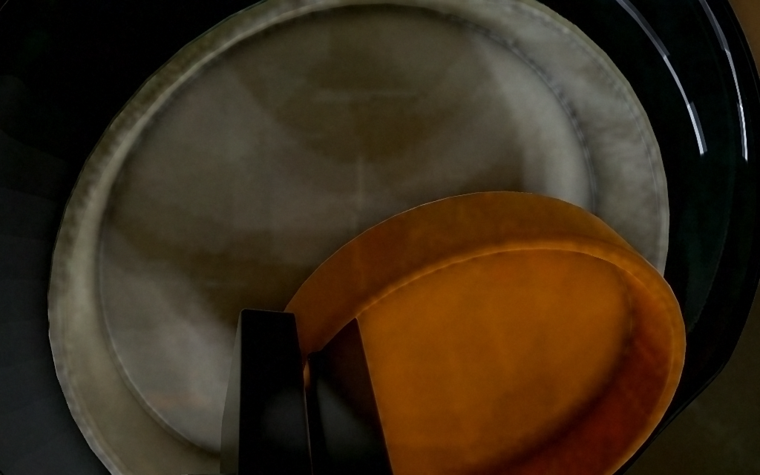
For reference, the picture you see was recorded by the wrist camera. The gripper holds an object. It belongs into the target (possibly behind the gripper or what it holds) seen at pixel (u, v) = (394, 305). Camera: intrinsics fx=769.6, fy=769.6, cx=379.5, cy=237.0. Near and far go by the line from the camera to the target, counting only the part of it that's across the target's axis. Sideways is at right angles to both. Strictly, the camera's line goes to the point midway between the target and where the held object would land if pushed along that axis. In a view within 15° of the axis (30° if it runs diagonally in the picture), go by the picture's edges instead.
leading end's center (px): [458, 357]
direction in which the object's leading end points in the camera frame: [-0.23, -0.56, 0.80]
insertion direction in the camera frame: [-0.28, -0.38, 0.88]
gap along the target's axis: 0.0061 m
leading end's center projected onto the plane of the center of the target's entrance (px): [443, 337]
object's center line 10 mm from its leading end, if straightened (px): [485, 395]

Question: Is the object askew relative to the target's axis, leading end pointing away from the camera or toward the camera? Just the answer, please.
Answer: toward

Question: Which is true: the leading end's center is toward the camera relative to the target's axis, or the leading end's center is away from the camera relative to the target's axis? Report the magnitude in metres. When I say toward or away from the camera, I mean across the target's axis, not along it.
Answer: 0.0100 m away

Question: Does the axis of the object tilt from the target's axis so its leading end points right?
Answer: yes
